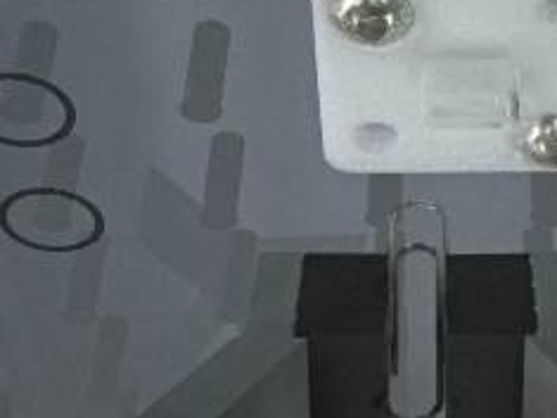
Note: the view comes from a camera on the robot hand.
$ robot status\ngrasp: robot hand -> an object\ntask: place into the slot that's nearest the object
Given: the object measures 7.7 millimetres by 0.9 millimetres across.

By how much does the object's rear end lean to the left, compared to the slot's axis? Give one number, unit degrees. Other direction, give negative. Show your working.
Leading end at x=418, y=200
30 mm back along its center line: x=417, y=390
If it were straight, that would be at x=416, y=417
The difference has a component of 1.6 px to the right
At about 9.11 px/mm, that's 1.6 / 9.11 = 0.2 mm
Its rear end leans asin(0.2 / 30) = 0° that way
So: 0
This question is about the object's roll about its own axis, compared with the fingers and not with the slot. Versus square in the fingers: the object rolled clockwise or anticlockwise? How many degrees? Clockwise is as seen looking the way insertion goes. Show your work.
Across its leading end, its midline runs from x=395, y=201 to x=441, y=200
Square in the fingers, that would run from x=395, y=200 to x=441, y=200
So it's rolled about 1° anticlockwise
So: Anticlockwise, 1°
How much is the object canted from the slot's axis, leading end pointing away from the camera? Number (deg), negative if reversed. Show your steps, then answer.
If it were straight, the object would be seen about 52° from end-on
It's seen about 43° from end-on
Its rear end leans 52 - 43 = 9° nearer to the camera, so its leading end points further from the camera
So: 9
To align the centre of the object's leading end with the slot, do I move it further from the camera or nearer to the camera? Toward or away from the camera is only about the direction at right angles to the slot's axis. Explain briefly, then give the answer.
Leading end at x=418, y=200, slot at x=470, y=112
Gap along the axis ≈ 12.7 mm
Pushed straight in, it lands at x=419, y=122
Its miss has a component of 9.8 px further from the camera
Scale that way ≈ 5.05 px/mm
Offset = 9.8 / 5.05 = 1.9 mm
So: Nearer
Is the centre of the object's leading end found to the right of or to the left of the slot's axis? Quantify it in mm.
Left, 6.8 mm
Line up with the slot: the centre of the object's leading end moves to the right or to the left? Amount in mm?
Right, 6.8 mm
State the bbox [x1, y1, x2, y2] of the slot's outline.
[433, 106, 508, 118]
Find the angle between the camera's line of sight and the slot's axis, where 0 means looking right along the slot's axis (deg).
49°
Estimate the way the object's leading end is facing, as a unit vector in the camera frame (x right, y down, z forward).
[-0.04, -0.56, 0.82]
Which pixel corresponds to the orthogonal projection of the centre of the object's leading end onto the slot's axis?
x=472, y=190
